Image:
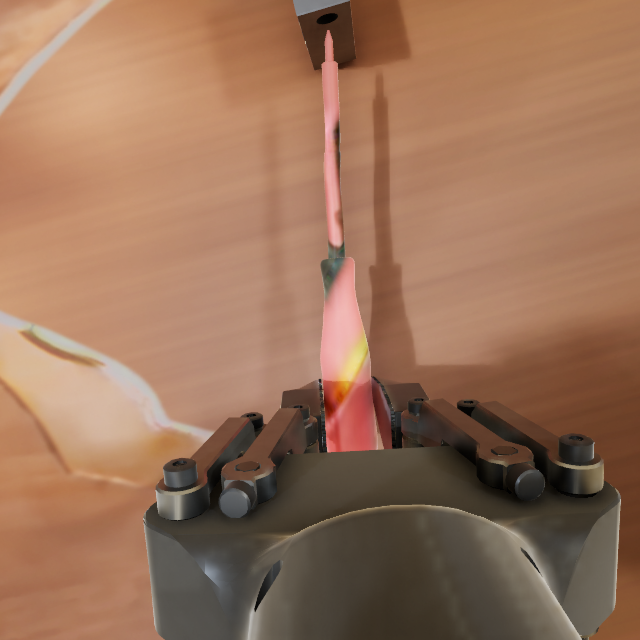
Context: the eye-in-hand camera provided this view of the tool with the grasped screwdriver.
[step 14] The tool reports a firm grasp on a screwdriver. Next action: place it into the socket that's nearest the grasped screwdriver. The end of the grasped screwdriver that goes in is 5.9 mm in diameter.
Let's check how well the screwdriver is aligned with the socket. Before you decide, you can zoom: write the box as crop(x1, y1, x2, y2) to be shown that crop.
crop(290, 0, 390, 100)
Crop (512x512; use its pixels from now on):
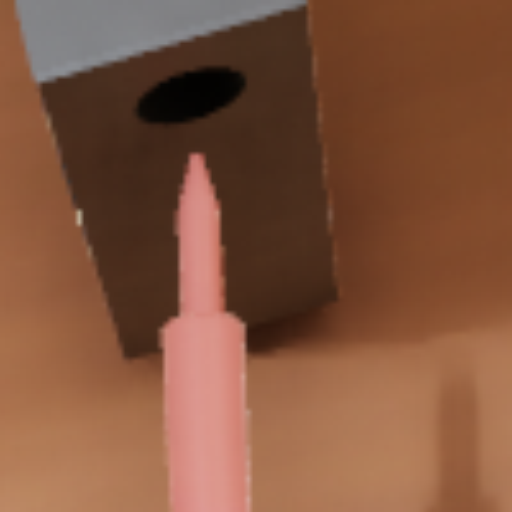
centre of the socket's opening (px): (190, 96)
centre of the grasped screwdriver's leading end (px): (195, 155)
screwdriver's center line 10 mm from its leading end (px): (204, 299)
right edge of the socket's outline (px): (246, 79)
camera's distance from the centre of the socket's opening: 24.1 cm
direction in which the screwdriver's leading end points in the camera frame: [-0.06, -1.00, -0.06]
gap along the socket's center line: 2.6 mm
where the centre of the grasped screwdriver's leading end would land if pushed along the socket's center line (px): (187, 119)
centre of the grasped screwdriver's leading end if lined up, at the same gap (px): (199, 132)
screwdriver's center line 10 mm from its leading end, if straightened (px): (228, 294)
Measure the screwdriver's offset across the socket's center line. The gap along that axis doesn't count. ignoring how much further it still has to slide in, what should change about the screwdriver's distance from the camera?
make it closer
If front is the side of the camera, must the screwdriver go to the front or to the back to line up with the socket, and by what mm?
To the front, 3.5 mm.
